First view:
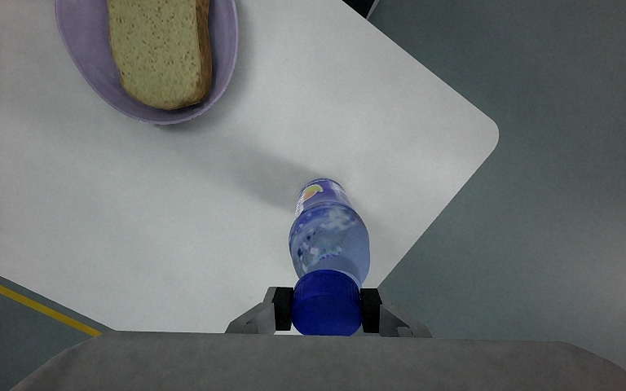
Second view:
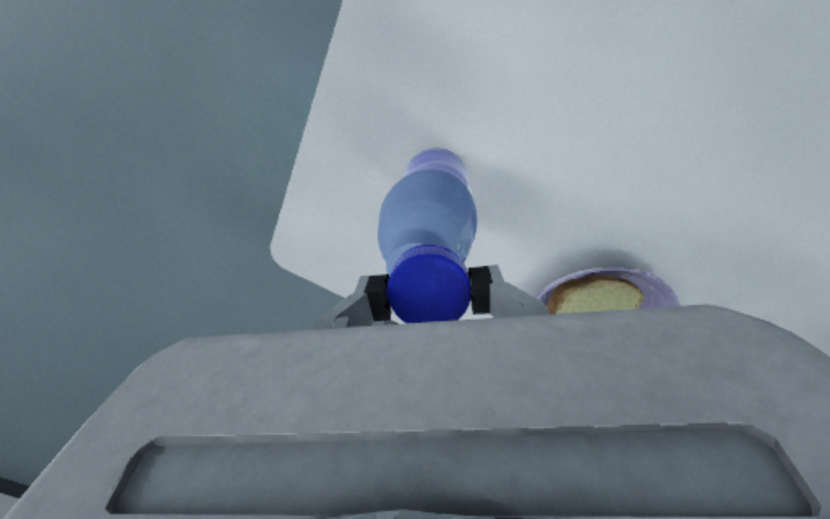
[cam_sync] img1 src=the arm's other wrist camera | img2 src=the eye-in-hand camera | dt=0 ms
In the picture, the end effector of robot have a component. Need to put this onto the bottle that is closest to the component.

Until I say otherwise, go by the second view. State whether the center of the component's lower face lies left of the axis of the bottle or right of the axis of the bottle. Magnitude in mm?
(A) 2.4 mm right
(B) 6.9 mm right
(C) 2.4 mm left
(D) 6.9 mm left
B
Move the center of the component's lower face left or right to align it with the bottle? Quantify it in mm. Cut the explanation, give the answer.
left, 6.9 mm
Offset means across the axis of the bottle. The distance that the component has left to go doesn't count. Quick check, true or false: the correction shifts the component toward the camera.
True
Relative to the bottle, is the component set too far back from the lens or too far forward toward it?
Too far back from the lens, 1.3 mm.
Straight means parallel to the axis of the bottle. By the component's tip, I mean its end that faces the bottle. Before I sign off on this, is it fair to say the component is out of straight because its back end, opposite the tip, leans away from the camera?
No
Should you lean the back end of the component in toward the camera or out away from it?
away
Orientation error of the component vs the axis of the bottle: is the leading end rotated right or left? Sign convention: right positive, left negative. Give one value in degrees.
0
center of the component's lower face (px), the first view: (326, 294)
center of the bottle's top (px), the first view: (336, 293)
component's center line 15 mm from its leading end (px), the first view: (326, 315)
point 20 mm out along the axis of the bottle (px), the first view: (339, 316)
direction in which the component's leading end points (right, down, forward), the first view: [0.04, -0.44, 0.90]
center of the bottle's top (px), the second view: (417, 272)
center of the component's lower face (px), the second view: (429, 280)
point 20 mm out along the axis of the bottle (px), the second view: (413, 293)
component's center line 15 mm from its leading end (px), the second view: (428, 291)
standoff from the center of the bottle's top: 4.3 mm
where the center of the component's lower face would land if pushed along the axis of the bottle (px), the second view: (430, 276)
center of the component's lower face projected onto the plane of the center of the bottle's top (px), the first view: (326, 289)
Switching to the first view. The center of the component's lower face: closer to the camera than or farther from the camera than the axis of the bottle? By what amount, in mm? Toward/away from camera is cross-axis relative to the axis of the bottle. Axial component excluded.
closer, 3.4 mm
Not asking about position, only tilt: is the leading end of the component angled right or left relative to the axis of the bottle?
right
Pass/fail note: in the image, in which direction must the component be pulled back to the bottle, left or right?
Right
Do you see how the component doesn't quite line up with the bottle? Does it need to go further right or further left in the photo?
It needs to go further right.
